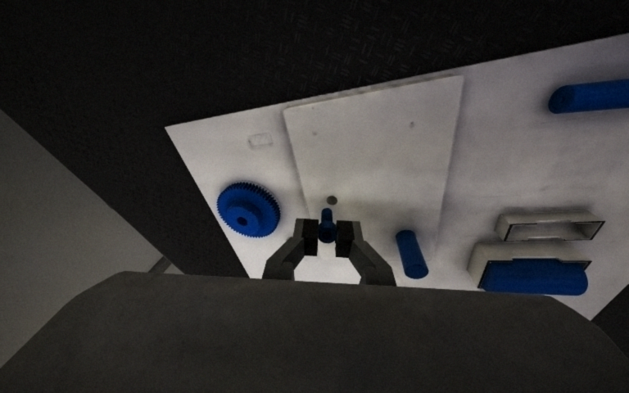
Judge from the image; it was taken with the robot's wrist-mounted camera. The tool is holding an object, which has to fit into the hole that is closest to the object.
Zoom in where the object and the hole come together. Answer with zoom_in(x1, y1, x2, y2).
zoom_in(260, 170, 360, 270)
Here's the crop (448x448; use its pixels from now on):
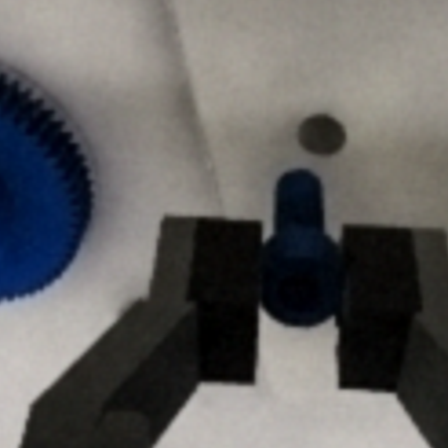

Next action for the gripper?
Swing the object's tail end 6° left and 7° away from the camera, pivoting on its leading end. Move the object 2.4 mm right. Then guide it straight in.

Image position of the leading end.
(298, 189)

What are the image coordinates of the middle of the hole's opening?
(321, 135)

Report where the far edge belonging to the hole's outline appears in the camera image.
(317, 155)

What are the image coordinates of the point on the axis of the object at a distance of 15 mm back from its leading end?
(299, 240)

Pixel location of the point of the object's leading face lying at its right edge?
(322, 192)

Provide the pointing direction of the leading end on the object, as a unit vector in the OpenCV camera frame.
[0.04, -0.45, 0.89]

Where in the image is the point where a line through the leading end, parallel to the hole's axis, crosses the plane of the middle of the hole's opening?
(308, 135)

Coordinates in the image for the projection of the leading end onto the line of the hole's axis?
(312, 189)
